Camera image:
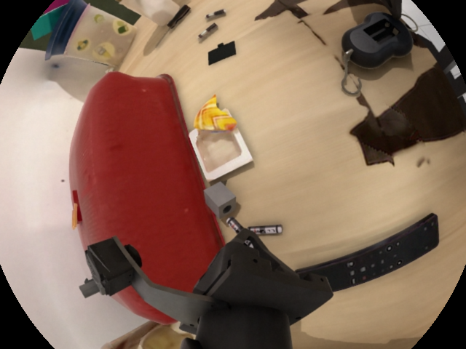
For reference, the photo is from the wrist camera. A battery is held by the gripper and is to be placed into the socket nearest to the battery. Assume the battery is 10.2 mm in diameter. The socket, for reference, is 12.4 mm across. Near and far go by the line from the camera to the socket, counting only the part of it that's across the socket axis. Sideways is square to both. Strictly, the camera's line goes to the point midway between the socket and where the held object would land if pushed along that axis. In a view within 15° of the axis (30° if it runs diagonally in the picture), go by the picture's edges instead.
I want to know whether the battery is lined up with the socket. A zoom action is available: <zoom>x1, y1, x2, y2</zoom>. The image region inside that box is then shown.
<zoom>180, 160, 280, 260</zoom>
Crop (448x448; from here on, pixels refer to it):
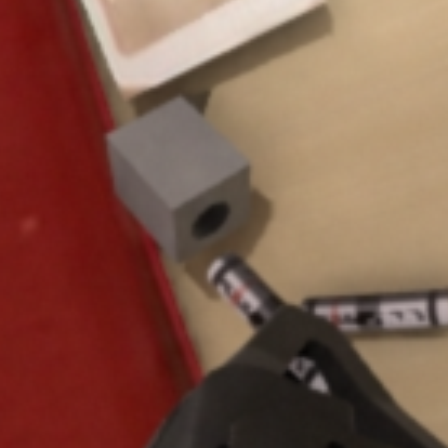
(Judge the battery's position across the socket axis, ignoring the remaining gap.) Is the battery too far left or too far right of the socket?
left
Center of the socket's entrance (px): [211, 220]
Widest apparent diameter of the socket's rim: 48 px
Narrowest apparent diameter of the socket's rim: 23 px
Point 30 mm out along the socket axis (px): [286, 298]
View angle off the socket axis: 60.9°
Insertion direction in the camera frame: [-0.62, -0.53, 0.58]
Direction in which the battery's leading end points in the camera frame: [-0.62, -0.53, 0.58]
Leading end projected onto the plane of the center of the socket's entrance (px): [197, 239]
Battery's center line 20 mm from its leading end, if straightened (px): [269, 316]
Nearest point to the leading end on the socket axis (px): [233, 244]
